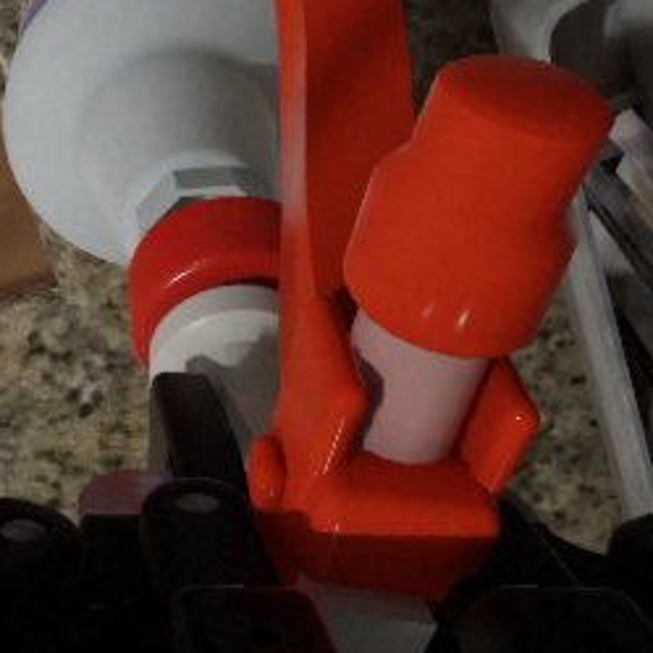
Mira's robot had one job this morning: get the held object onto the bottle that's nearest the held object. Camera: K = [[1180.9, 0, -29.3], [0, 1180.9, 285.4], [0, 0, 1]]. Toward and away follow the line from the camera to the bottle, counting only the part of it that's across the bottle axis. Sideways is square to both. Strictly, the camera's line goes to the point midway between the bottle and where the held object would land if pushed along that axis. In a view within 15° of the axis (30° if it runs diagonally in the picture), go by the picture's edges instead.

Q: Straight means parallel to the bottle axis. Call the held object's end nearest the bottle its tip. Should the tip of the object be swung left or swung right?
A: It should be swung left.
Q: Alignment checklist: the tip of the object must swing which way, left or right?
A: left
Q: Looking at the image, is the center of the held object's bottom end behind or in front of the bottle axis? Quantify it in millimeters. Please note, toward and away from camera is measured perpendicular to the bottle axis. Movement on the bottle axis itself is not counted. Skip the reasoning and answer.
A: 7.6 mm in front
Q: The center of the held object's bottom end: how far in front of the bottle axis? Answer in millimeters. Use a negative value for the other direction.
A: 7.6
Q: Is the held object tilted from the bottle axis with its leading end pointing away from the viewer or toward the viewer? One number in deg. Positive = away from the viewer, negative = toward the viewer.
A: -13.7
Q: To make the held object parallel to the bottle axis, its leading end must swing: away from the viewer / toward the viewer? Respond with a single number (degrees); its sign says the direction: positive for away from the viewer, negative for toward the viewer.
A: 13.7
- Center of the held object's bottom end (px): (227, 277)
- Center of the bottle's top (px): (207, 250)
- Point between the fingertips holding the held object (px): (250, 437)
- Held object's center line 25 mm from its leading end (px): (245, 383)
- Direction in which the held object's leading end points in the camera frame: [0.06, -0.64, 0.77]
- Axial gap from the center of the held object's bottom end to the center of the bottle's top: 29.6 mm
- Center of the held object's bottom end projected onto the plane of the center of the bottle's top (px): (206, 212)
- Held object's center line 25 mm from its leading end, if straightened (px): (251, 348)
